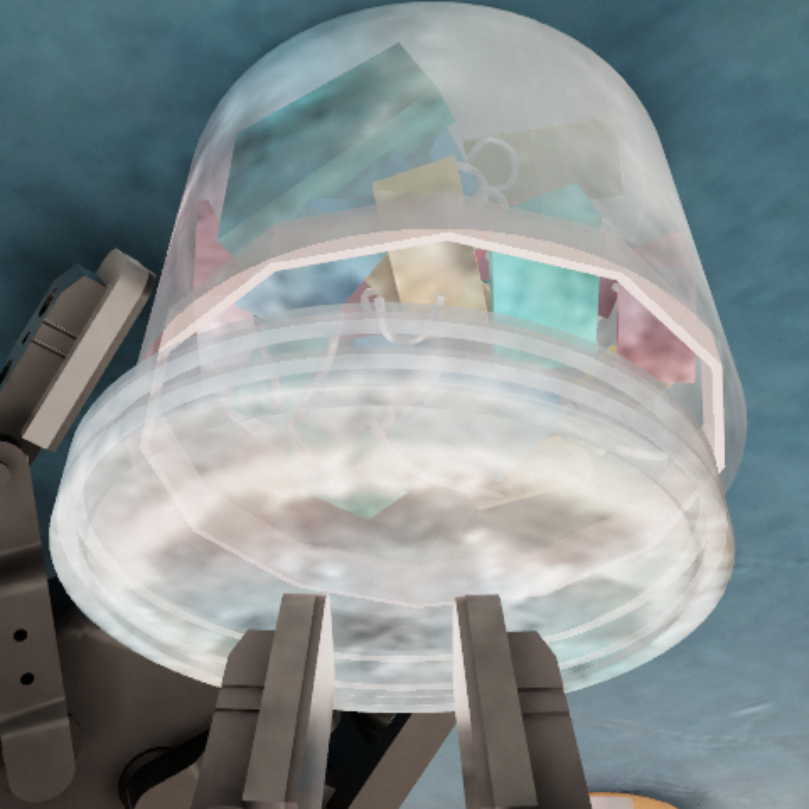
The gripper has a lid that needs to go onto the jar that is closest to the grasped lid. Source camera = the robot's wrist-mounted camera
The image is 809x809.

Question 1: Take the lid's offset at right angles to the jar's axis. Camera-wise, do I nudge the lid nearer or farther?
nearer
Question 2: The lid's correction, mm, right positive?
7 mm
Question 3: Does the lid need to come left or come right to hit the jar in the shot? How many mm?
Right, 7 mm
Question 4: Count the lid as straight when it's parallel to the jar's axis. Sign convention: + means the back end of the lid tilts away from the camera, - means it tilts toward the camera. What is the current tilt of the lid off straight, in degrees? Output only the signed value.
+4
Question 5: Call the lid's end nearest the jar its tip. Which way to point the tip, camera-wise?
Away from the camera.
